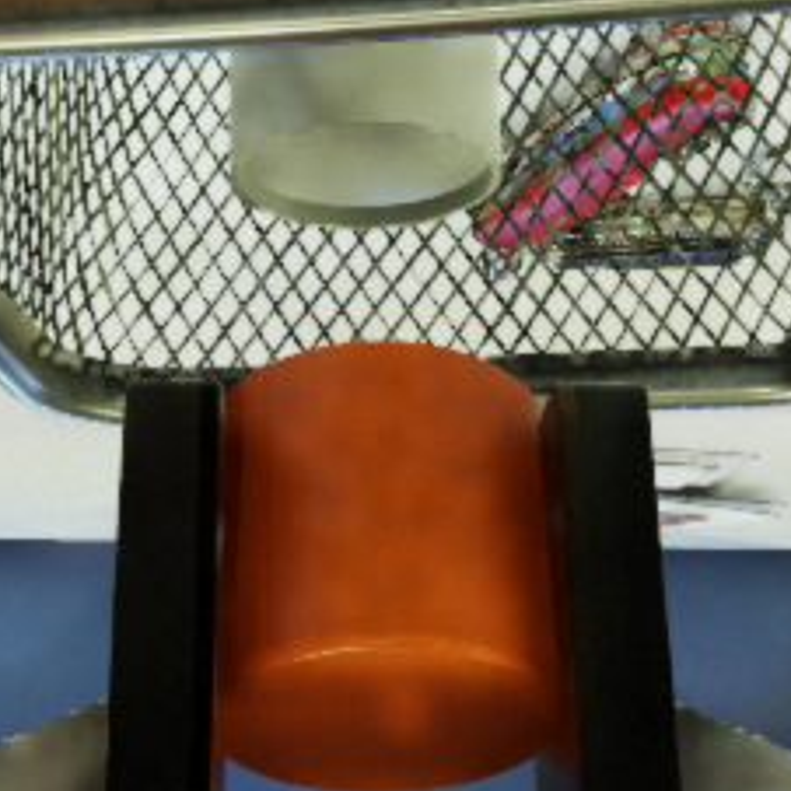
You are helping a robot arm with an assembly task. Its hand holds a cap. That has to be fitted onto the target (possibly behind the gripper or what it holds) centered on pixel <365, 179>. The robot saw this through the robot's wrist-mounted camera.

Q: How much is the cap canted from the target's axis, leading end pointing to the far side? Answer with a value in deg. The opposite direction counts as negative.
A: 18
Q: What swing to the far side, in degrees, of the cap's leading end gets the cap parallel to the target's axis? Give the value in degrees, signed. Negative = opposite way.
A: -18
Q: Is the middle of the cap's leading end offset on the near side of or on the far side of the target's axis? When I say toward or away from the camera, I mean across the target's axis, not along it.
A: near side
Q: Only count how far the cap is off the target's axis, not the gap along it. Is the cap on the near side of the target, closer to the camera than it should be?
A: Yes
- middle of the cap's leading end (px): (375,438)
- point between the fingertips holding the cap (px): (378,424)
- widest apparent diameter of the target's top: 272 px
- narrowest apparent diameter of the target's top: 107 px
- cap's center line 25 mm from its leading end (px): (384,725)
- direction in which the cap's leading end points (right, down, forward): [-0.01, -0.82, 0.57]
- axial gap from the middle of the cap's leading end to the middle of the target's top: 25 mm
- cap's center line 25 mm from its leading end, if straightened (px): (380,752)
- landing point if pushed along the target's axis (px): (371,154)
